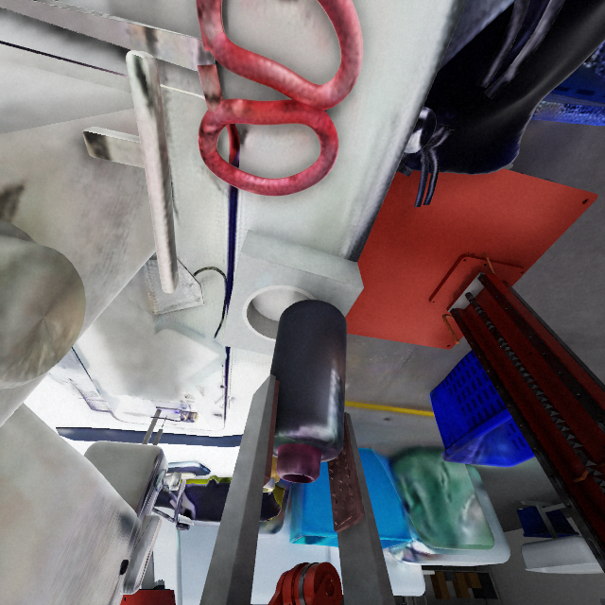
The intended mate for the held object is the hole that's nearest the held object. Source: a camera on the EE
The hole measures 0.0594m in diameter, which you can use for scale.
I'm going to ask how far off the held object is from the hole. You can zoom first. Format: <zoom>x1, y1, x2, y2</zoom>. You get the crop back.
<zoom>150, 260, 490, 600</zoom>
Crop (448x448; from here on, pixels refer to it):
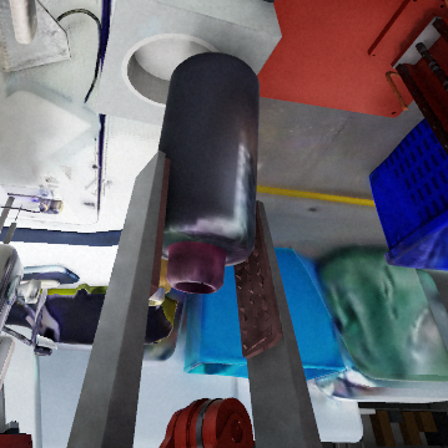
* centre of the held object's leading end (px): (214, 82)
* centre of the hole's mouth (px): (175, 75)
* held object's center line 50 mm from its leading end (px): (208, 154)
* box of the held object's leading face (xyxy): [173, 51, 257, 109]
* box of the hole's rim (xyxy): [126, 37, 223, 105]
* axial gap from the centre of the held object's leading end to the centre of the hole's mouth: 5 mm
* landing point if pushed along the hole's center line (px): (214, 76)
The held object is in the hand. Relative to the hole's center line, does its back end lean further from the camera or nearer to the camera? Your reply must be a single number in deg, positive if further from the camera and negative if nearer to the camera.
1
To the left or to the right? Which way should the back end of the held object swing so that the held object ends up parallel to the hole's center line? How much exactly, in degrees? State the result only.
right, 5°
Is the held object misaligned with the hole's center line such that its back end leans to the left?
yes
